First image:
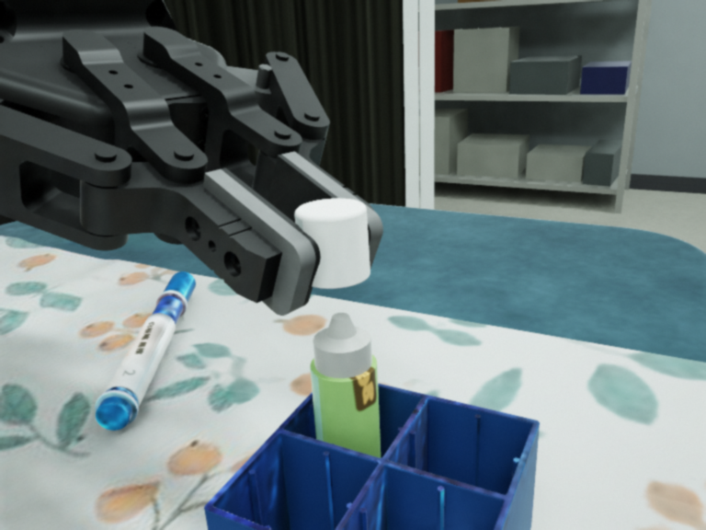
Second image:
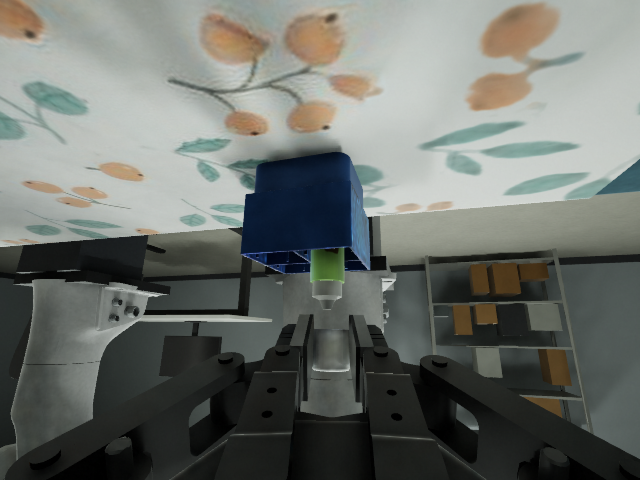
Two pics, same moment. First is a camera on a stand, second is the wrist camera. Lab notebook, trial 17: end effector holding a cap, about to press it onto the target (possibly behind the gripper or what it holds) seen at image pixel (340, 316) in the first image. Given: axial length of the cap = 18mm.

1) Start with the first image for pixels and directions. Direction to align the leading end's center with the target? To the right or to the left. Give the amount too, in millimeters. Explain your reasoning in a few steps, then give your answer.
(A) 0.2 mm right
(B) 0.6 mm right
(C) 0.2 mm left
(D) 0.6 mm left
Leading end at (335, 275), target at (340, 316)
Gap along the axis ≈ 9.9 mm
Pushed straight on, it lands at (337, 310)
Its miss has a component of 2.4 px to the left
Scale that way ≈ 3.84 px/mm
Offset = 2.4 / 3.84 = 0.6 mm
=> B
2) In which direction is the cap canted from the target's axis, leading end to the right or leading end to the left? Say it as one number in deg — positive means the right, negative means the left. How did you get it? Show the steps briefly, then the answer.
Leading end at (335, 275)
10 mm back along its center line: (332, 238)
If it were straight, that would be at (333, 238)
The difference has a component of 0.7 px to the left
At about 3.98 px/mm, that's 0.7 / 3.98 = 0.2 mm
Its rear end leans asin(0.2 / 10) = 1° that way, so its leading end points to the right
=> 1
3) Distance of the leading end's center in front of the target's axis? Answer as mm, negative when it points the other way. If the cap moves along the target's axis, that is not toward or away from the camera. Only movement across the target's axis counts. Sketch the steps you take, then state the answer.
The first image: leading end at (335, 275), target at (340, 316)
The second image: leading end at (331, 329), target at (327, 309)
Let g be the gap along the axis, d the offset away from the first image's camera, and s the offset to the right in the first image
s ≈ -0.6 mm
In the first image it looks 10.5 mm out along the axis: 0.9 g + 0.44 d = 10.5
In the second image it looks 2.1 mm across the axis (right is positive): 0.7 d + 0.71 s = 2.1
Solving: g = 9.9 mm, d = 3.6 mm
=> -3.6
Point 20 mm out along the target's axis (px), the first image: (336, 243)
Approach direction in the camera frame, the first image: [0.05, 0.93, 0.37]
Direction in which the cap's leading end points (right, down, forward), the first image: [0.06, 0.93, 0.35]
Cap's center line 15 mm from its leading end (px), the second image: (331, 362)
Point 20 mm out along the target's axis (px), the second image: (326, 351)
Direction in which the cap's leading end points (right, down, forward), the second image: [0.01, -0.95, 0.30]
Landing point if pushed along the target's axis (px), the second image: (331, 309)
